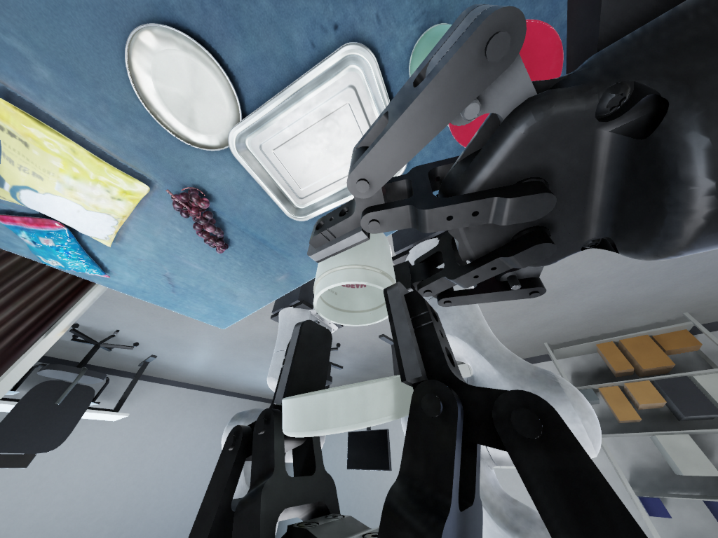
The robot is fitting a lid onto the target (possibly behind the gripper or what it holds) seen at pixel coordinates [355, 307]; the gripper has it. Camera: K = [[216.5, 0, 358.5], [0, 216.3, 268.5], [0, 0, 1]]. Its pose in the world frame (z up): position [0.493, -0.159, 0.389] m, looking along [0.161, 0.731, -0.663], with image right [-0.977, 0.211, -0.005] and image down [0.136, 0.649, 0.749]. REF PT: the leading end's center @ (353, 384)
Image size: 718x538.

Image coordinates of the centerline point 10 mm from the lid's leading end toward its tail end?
(358, 414)

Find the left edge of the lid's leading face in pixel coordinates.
(285, 397)

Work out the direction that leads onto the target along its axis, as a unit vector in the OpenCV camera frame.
[0.00, -0.75, 0.66]

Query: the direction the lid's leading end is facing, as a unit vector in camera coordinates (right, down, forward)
[-0.17, -0.88, 0.45]

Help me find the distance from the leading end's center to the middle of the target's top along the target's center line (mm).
39.8 mm

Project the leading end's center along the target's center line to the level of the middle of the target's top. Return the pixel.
(355, 299)

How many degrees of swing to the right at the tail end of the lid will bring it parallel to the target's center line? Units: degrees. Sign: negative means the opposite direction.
-10

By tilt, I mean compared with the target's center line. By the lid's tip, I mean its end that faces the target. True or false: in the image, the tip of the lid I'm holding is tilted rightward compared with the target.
False

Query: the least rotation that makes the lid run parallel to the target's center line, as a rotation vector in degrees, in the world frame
[16, 7, 0]

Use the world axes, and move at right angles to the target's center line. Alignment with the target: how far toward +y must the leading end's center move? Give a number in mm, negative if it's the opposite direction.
+7.9

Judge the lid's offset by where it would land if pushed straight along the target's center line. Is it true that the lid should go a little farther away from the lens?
Yes

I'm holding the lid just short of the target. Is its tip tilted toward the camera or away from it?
Toward the camera.
